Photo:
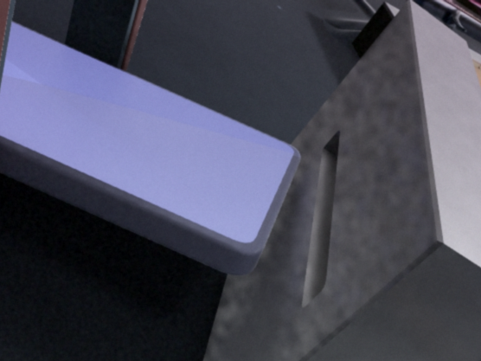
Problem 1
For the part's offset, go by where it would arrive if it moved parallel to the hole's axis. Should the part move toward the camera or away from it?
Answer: toward
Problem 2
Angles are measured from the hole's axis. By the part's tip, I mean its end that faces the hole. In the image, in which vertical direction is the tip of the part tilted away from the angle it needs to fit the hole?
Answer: Up
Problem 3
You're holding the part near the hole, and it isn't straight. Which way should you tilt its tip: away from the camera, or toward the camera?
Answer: away
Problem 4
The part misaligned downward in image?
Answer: Yes
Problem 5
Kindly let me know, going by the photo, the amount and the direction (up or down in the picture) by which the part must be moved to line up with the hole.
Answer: Up, 6.6 mm
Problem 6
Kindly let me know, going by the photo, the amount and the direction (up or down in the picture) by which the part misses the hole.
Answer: Down, 6.6 mm
